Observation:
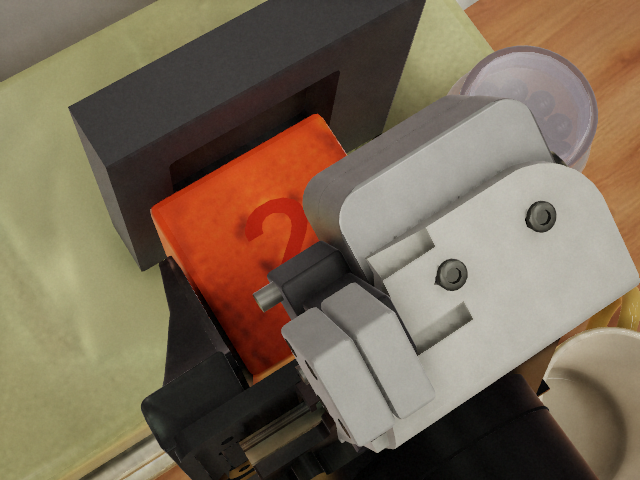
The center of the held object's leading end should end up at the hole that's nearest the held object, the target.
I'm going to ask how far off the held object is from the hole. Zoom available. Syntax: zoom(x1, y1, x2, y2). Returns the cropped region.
zoom(50, 0, 430, 380)
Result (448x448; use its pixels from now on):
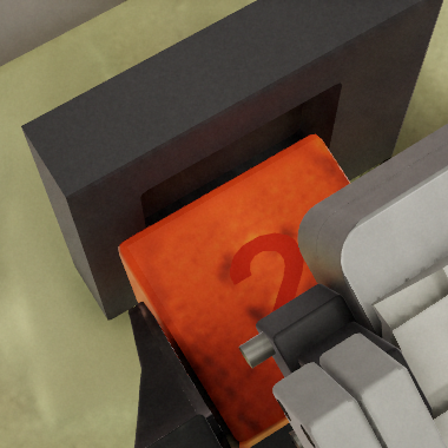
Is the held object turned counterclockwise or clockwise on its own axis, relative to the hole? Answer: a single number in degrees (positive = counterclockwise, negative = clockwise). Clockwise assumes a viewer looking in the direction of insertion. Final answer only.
+2.5
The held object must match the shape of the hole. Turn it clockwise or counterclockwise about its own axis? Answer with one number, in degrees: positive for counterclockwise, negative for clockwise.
-2.5
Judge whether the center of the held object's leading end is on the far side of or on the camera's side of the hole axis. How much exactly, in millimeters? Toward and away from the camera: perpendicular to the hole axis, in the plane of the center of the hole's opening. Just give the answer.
Camera's side, 7.6 mm
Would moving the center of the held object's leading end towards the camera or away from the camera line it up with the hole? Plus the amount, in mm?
Away, 7.6 mm
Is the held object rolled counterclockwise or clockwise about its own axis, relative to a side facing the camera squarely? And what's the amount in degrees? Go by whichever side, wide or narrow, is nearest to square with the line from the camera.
Clockwise, 7.7°
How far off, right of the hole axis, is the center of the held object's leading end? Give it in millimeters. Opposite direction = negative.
-11.5
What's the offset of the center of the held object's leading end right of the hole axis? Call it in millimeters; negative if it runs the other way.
-11.5
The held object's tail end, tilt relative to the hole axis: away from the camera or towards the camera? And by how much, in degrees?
Away, 2.1°
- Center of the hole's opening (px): (242, 180)
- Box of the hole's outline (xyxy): [139, 80, 343, 268]
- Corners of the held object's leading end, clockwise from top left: (114, 242), (314, 128), (304, 197), (135, 295)
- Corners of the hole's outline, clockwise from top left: (139, 194), (343, 80), (325, 169), (153, 268)
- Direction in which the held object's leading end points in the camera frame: [-0.53, -0.83, 0.17]
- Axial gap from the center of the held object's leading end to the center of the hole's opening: 8.0 mm
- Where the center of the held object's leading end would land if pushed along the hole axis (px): (204, 195)
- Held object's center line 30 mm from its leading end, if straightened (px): (275, 304)
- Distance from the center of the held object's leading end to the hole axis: 13.7 mm
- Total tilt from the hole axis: 2.4°
